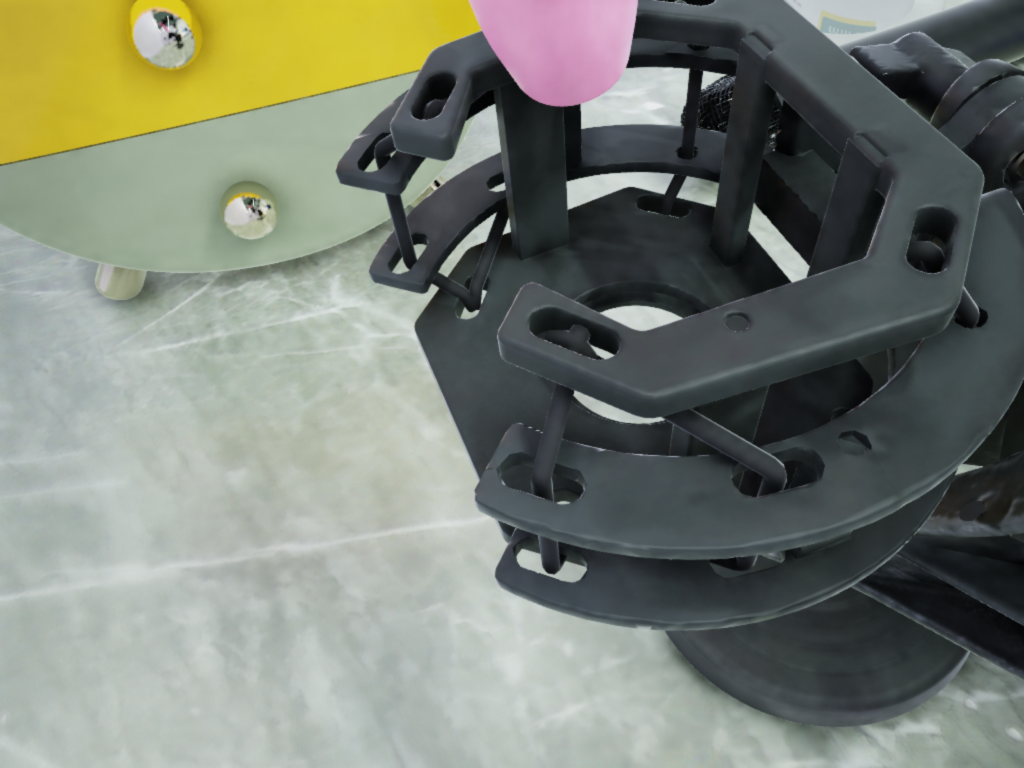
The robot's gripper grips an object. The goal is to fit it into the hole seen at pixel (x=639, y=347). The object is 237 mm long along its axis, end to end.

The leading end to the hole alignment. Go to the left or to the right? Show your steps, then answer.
Leading end at (571, 64), hole at (639, 347)
Gap along the axis ≈ 48.2 mm
Pushed straight in, it lands at (584, 293)
Its miss has a component of 54.2 px to the left
Scale that way ≈ 5.51 px/mm
Offset = 54.2 / 5.51 = 9.8 mm
Answer: right

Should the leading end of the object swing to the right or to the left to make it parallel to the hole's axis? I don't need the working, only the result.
left

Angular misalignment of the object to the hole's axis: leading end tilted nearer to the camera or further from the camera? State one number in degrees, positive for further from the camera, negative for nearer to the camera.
+11

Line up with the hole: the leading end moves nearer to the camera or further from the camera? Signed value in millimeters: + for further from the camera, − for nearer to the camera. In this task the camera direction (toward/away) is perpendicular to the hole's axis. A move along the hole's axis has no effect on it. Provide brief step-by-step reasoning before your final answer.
Leading end at (571, 64), hole at (639, 347)
Gap along the axis ≈ 48.2 mm
Pushed straight in, it lands at (584, 293)
Its miss has a component of 54.6 px further from the camera
Scale that way ≈ 4.21 px/mm
Offset = 54.6 / 4.21 = 13.0 mm
Answer: -13.0

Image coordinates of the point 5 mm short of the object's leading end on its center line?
(565, 37)

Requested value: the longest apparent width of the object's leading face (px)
118

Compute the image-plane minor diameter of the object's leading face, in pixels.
87

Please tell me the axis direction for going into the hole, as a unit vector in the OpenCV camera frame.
[0.11, 0.58, 0.81]

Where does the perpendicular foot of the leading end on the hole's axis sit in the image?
(645, 118)
